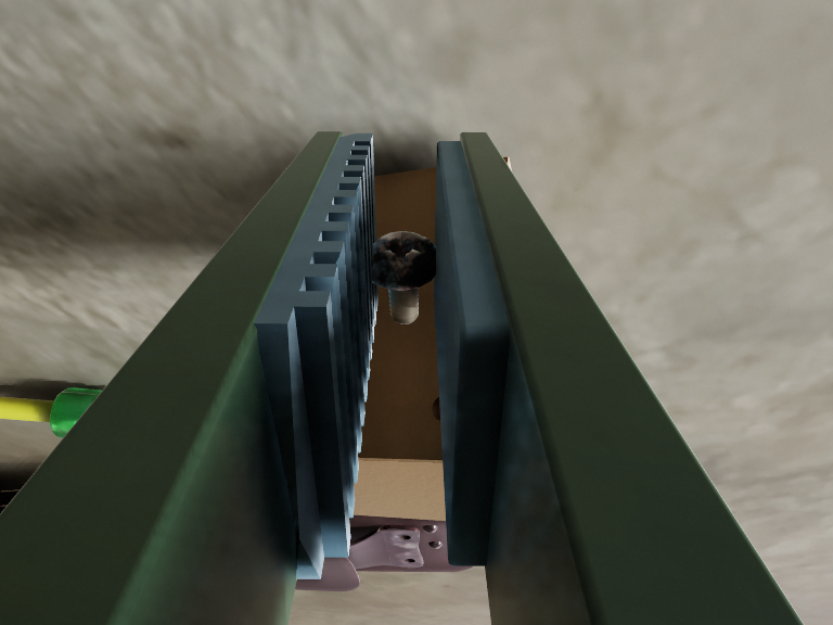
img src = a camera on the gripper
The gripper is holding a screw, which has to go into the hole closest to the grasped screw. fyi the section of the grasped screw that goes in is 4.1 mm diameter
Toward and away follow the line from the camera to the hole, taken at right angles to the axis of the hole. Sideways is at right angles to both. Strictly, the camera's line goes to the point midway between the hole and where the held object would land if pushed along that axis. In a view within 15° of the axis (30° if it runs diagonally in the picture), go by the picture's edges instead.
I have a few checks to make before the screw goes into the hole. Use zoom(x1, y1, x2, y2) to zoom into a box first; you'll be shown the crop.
zoom(290, 220, 530, 460)
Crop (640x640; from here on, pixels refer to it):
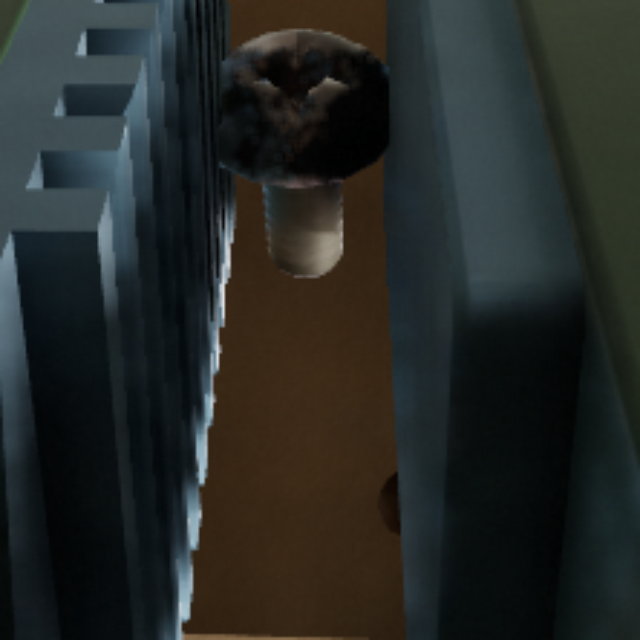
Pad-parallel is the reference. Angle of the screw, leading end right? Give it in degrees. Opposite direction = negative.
1.3
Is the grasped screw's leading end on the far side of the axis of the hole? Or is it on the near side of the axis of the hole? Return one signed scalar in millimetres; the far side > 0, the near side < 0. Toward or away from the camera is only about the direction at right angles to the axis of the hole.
1.6
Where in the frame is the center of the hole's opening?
(418, 499)
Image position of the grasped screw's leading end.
(305, 252)
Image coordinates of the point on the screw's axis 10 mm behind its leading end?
(299, 122)
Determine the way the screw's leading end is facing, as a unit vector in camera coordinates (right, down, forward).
[0.02, 0.66, 0.75]
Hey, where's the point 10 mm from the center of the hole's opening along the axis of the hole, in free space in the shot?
(377, 415)
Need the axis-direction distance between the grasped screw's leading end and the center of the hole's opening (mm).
24.0 mm
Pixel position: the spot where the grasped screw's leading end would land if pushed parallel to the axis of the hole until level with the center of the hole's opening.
(415, 478)
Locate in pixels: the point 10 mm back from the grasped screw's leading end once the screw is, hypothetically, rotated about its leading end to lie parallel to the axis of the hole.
(245, 128)
